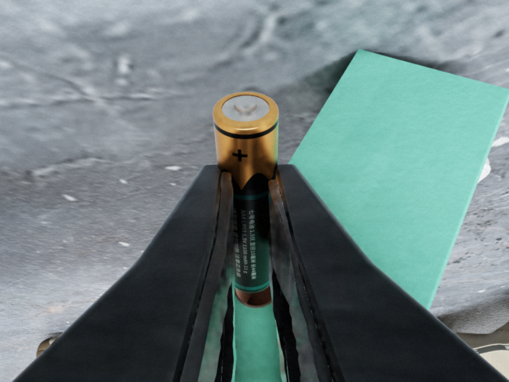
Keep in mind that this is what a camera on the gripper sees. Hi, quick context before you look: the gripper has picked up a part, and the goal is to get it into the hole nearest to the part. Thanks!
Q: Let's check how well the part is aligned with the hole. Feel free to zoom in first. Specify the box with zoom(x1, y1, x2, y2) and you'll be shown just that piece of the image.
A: zoom(130, 142, 370, 382)
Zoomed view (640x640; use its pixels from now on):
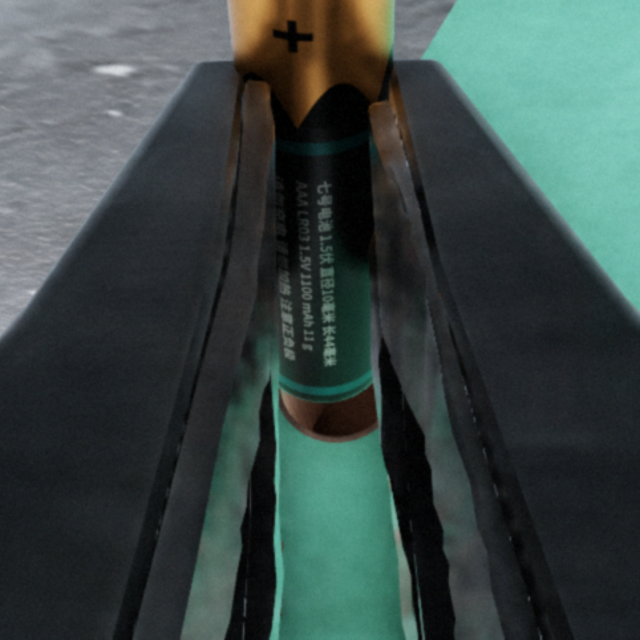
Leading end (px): [324, 355]
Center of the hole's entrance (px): [338, 378]
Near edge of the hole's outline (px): [357, 432]
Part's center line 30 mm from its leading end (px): [314, 85]
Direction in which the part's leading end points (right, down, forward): [0.02, 0.72, 0.69]
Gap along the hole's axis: 11.1 mm
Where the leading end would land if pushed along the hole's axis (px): [340, 399]
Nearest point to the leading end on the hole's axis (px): [321, 333]
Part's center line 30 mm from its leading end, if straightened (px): [259, 180]
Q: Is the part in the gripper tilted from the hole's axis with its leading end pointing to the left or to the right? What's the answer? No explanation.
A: Left
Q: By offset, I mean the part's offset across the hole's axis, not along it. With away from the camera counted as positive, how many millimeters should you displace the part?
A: 1.9 mm
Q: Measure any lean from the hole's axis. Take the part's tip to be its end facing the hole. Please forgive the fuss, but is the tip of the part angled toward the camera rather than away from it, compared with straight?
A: Yes
